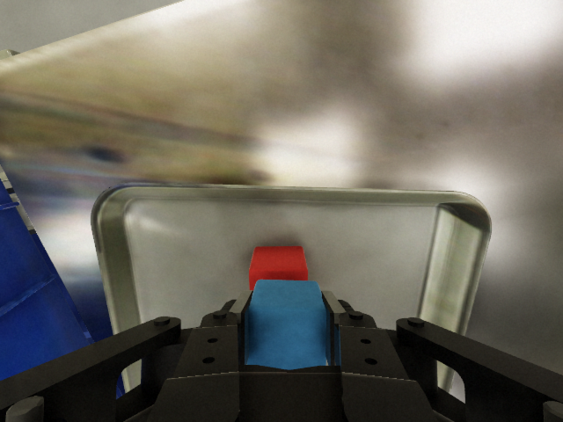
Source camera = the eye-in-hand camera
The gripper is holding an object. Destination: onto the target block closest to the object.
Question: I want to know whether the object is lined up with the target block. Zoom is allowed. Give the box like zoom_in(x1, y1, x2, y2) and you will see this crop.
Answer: zoom_in(210, 240, 380, 410)
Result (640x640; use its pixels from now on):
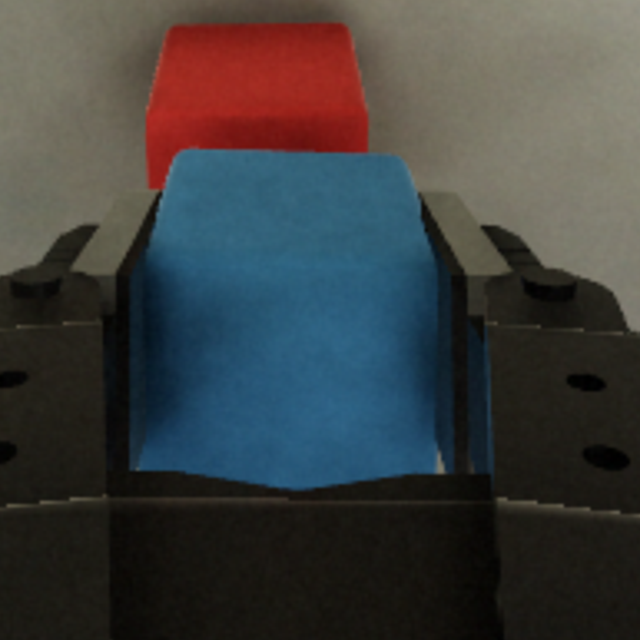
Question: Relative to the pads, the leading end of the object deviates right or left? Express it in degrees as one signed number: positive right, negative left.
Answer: 0.0
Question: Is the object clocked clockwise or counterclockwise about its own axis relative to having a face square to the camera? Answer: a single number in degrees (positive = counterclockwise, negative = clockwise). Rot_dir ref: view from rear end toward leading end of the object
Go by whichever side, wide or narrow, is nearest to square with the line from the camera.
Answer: -2.0
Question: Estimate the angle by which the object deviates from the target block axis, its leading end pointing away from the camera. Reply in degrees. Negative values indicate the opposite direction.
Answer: 10.1
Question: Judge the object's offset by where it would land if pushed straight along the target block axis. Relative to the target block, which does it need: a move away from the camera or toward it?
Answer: away
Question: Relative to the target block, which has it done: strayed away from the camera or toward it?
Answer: toward
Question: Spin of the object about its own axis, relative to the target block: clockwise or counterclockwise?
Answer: clockwise
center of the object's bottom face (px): [287, 269]
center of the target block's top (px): [258, 224]
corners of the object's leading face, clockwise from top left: [175, 144], [405, 150], [396, 392], [172, 385]
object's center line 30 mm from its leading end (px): [288, 397]
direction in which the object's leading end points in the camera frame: [0.01, -0.10, 0.99]
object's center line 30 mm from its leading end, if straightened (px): [292, 437]
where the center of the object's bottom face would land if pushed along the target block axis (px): [285, 215]
